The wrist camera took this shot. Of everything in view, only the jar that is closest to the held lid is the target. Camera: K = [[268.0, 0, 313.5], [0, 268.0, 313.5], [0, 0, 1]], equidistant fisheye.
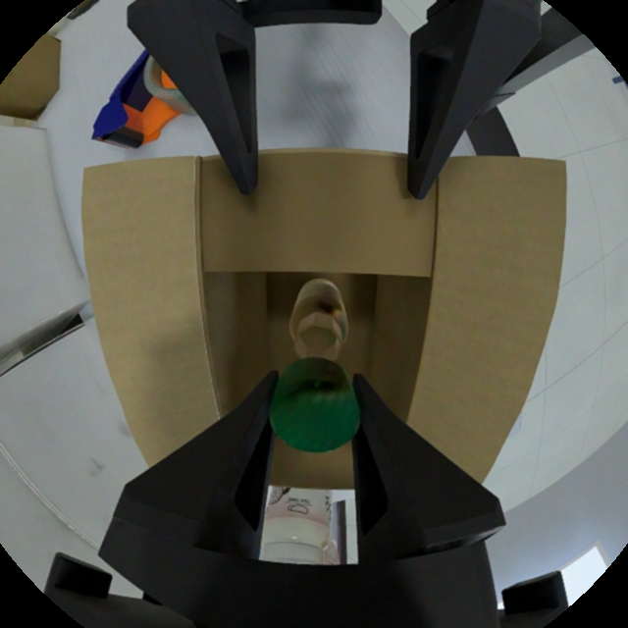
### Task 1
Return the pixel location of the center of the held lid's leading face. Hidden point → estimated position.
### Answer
(314, 391)
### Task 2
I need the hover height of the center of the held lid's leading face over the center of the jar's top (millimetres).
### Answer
37 mm
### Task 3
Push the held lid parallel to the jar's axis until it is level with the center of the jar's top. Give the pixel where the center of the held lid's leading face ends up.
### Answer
(318, 352)
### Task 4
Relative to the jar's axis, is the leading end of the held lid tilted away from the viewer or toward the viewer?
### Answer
Away
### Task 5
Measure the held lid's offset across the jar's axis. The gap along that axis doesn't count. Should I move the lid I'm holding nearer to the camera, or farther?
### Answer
I should move it nearer.
